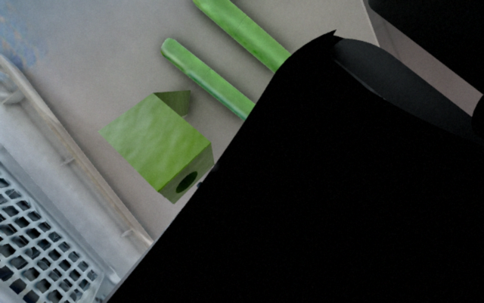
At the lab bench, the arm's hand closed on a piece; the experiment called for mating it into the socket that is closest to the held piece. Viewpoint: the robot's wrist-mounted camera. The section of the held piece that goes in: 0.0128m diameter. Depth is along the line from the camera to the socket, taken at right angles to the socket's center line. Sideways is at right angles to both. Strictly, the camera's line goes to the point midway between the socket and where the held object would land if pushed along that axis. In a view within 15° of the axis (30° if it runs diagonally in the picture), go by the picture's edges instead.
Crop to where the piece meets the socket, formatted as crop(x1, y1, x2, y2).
crop(130, 140, 230, 240)
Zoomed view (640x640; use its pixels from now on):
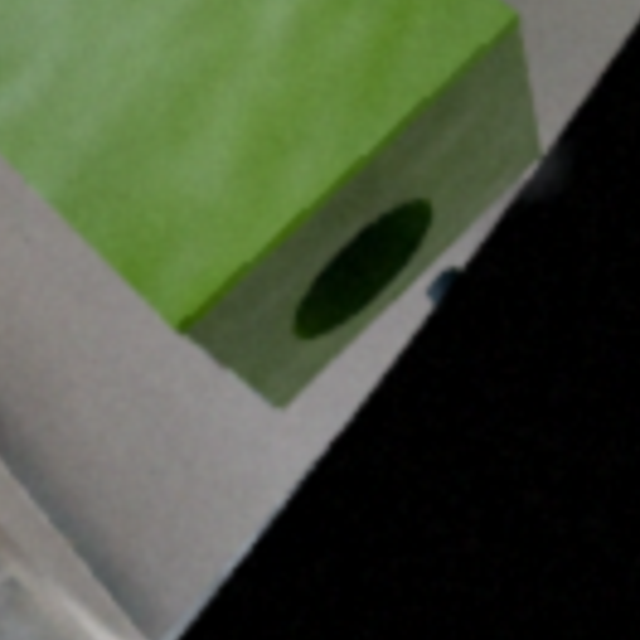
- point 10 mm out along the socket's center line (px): (452, 351)
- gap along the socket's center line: 3.0 mm
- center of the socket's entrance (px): (365, 269)
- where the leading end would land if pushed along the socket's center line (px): (416, 258)
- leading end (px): (440, 280)

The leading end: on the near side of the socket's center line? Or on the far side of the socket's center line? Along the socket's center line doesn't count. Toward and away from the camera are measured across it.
far side

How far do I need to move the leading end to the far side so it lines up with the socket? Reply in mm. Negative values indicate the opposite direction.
-7.5
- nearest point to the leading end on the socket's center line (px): (391, 293)
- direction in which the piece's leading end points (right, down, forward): [-0.76, -0.61, 0.23]
